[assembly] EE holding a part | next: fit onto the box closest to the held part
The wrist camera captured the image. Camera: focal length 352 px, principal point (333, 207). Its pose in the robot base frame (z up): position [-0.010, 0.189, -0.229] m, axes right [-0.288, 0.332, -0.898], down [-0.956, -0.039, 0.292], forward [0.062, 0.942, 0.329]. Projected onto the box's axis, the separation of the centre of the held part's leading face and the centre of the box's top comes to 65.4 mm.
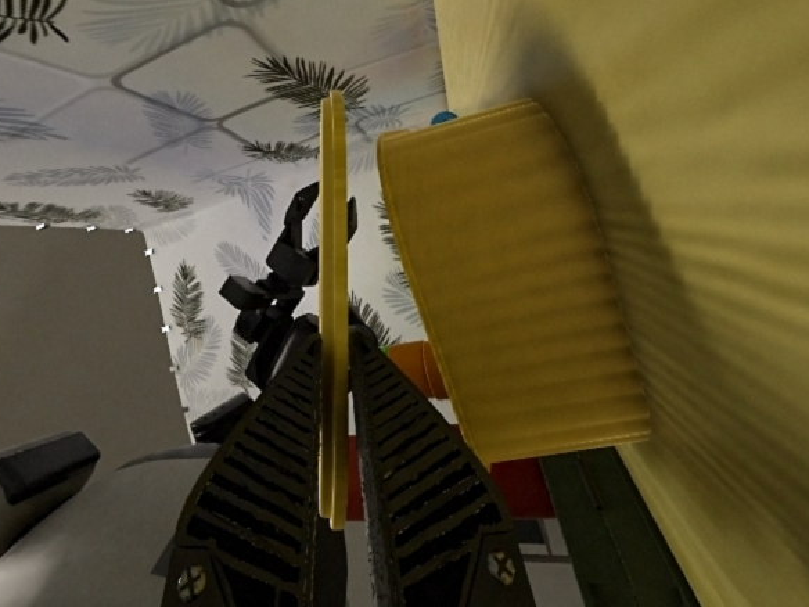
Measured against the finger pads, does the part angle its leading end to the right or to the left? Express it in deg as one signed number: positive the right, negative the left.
90
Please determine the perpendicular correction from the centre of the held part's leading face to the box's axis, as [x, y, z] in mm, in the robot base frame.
[-0.5, 34.1, 0.0]
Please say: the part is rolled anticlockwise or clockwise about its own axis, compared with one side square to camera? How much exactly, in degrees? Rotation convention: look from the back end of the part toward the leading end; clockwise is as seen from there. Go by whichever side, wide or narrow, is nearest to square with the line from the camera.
clockwise, 2°
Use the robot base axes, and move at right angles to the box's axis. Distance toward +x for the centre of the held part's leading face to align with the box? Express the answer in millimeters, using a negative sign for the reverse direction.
-0.5
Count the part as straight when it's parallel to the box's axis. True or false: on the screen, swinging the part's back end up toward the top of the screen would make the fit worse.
True
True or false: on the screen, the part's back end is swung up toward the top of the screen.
True
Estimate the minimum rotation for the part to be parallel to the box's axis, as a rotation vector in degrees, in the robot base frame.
[-22, -17, 0]
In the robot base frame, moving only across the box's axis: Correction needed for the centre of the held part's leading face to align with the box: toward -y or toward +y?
+y
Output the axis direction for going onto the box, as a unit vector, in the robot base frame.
[0.00, 0.00, -1.00]
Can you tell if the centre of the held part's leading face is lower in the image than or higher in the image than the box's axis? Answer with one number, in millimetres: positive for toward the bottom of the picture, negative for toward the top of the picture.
3.7
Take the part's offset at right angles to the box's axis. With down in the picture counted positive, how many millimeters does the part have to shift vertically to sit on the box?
-3.7 mm
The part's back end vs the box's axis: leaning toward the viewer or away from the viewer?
toward
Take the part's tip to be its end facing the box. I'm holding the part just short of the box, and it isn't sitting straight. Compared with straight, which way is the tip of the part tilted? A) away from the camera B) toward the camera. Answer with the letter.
A
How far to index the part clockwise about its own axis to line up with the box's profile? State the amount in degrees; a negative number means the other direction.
19
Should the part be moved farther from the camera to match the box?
Yes
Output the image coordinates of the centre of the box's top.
(434, 245)
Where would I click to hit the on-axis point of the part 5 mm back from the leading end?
(323, 277)
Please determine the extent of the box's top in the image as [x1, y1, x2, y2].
[375, 129, 485, 473]
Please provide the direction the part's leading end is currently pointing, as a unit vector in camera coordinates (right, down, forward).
[1.00, 0.01, 0.04]
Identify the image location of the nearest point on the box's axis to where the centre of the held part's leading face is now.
(347, 268)
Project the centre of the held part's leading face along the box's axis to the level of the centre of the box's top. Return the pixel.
(430, 252)
